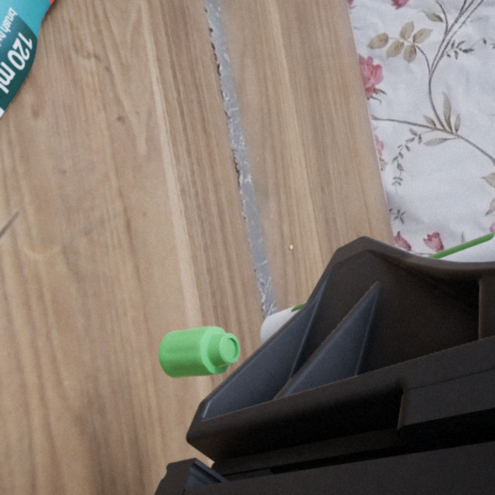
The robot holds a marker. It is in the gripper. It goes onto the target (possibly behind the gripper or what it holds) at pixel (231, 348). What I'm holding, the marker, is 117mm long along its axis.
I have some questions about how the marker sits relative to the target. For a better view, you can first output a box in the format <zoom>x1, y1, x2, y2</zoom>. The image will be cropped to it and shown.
<zoom>180, 290, 300, 410</zoom>
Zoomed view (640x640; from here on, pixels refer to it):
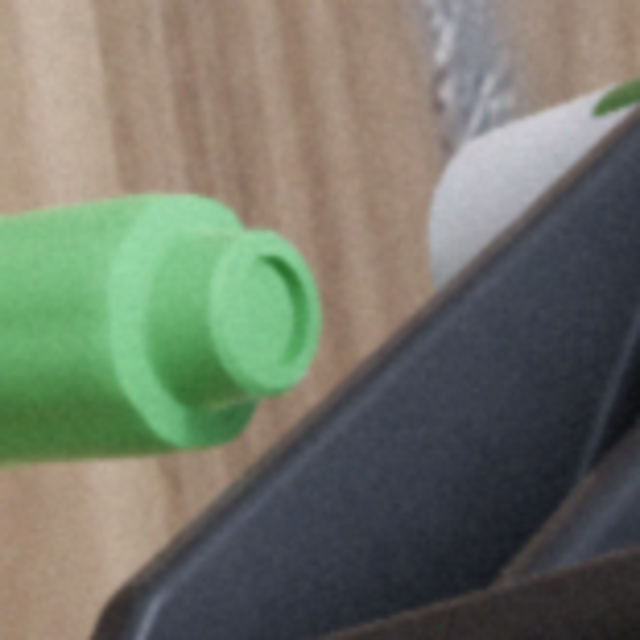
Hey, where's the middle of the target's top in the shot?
[272, 312]
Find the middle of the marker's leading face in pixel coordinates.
[530, 264]
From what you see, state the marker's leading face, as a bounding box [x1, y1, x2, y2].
[421, 130, 632, 402]
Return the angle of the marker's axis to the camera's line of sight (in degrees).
42°
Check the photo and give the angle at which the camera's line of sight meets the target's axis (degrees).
49°
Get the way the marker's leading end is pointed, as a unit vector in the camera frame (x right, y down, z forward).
[-0.60, 0.33, 0.73]
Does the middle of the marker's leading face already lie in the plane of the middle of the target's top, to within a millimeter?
no
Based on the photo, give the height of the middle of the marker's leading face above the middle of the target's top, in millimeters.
14.6 mm
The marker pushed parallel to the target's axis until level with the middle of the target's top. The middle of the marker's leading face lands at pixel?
[351, 284]
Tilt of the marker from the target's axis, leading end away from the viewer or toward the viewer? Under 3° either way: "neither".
away
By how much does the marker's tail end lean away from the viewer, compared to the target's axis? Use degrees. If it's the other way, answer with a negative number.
-12
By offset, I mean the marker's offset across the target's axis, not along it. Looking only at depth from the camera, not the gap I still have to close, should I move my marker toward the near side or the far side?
Toward the near side.
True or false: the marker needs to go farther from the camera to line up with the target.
False
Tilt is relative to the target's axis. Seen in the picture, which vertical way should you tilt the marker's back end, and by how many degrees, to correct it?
Down, 7°
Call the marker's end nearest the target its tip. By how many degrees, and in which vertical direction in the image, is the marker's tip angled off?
7° down
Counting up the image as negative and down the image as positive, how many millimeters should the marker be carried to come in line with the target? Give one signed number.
+1.2 mm
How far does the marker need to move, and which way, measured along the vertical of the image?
1.2 mm toward the bottom
